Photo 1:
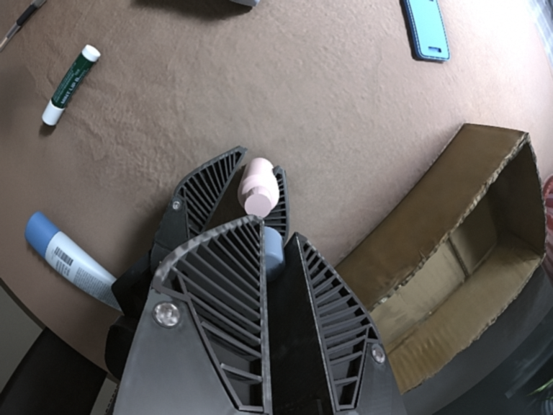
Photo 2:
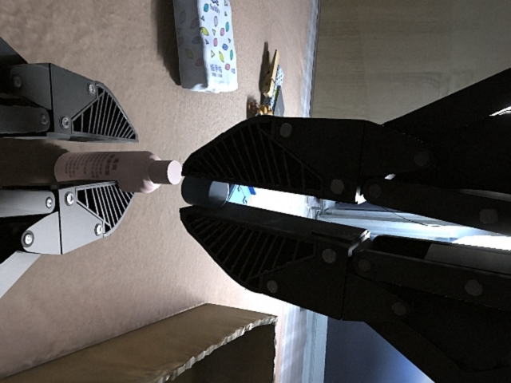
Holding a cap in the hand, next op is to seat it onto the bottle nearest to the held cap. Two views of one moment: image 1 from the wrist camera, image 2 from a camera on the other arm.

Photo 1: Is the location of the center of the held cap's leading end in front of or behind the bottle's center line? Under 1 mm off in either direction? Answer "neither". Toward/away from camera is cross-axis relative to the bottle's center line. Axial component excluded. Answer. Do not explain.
behind
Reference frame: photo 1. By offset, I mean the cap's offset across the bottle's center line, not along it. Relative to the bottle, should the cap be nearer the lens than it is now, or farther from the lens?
Nearer
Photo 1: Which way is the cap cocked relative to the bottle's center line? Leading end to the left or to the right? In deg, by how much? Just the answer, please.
left, 1.0°
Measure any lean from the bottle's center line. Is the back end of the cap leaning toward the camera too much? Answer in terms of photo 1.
No
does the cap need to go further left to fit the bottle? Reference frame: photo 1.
yes
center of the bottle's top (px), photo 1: [257, 206]
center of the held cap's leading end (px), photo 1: [262, 241]
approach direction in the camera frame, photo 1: [-0.05, -0.35, 0.93]
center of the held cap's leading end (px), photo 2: [192, 187]
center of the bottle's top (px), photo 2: [175, 172]
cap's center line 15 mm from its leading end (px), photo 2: [218, 192]
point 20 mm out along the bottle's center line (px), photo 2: [211, 172]
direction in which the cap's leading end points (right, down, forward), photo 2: [-0.84, -0.14, 0.53]
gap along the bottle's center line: 0.0144 m
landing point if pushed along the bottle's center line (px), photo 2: [166, 186]
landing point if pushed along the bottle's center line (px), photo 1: [262, 225]
